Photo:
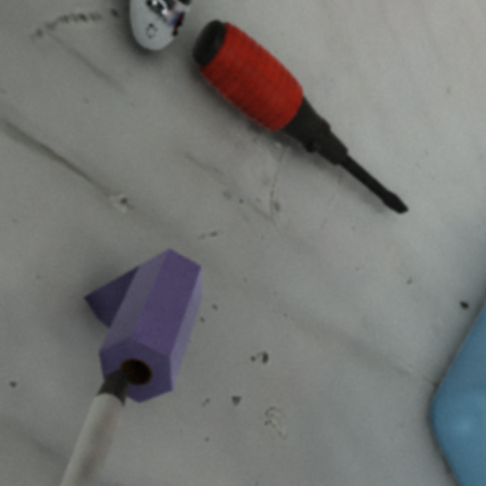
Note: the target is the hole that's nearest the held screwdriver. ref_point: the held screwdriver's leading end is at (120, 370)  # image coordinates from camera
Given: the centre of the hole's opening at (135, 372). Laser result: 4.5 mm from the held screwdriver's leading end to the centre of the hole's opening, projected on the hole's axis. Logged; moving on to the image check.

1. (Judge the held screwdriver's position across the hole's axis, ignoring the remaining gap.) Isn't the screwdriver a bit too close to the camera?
Yes

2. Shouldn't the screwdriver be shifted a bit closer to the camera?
No

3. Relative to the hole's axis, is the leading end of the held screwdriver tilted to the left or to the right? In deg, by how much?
Left, 2°

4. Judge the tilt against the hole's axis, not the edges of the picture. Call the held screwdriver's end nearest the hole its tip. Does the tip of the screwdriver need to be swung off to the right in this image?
Yes.

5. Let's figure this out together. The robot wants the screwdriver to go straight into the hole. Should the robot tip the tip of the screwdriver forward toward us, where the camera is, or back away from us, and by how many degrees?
Forward toward us, 6 degrees.

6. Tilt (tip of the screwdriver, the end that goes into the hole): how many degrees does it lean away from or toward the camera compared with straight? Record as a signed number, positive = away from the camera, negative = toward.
6°
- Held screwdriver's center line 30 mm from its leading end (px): (85, 470)
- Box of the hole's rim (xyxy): [120, 359, 150, 384]
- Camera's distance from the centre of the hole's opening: 12.4 cm
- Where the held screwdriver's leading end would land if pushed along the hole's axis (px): (126, 357)
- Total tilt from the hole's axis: 6°
